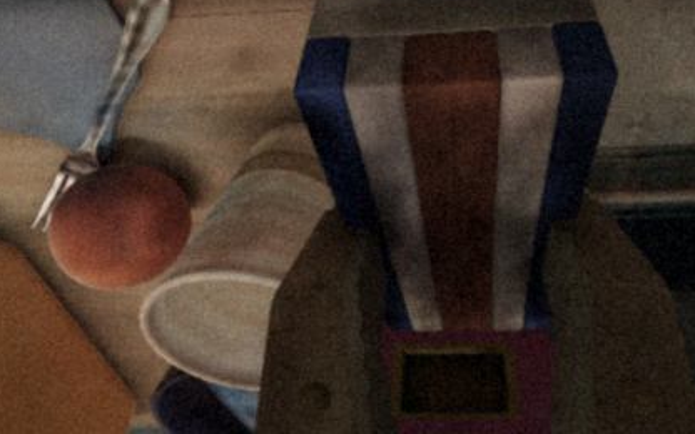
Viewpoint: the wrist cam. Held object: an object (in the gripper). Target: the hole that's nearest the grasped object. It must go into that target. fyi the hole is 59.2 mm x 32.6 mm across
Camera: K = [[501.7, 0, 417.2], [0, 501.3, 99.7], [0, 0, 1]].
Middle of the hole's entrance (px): (453, 379)
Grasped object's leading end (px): (465, 288)
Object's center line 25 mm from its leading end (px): (463, 259)
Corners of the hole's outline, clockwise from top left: (402, 349), (503, 347), (509, 412), (400, 412)
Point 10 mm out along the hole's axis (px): (452, 374)
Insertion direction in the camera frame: [0.10, 0.68, 0.73]
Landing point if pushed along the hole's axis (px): (472, 381)
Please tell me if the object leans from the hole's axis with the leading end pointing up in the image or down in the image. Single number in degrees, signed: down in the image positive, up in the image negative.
-0.4
